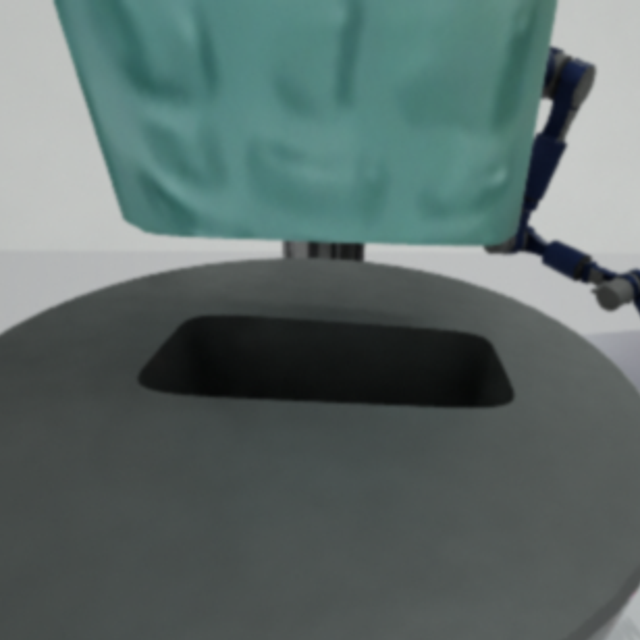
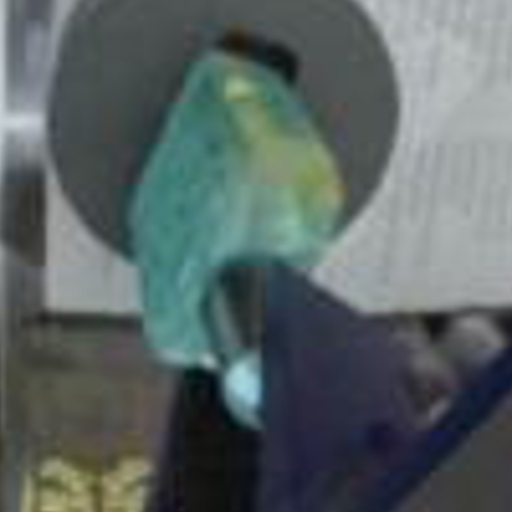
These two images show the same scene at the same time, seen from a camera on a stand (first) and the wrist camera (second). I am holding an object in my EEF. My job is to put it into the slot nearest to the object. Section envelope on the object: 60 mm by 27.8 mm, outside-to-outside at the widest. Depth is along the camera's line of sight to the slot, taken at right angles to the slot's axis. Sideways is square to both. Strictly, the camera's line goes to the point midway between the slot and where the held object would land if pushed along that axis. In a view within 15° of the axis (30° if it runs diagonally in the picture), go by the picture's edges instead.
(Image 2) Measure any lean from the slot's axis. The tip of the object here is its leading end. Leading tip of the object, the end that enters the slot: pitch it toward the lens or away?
Away
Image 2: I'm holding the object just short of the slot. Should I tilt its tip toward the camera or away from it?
Away from the camera.
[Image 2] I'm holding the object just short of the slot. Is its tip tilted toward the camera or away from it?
Toward the camera.
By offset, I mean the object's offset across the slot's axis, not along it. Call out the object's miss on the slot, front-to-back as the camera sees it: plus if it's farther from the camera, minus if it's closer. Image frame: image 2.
-4.8 mm
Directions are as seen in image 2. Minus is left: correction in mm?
8.7 mm
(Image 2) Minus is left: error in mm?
-8.7 mm
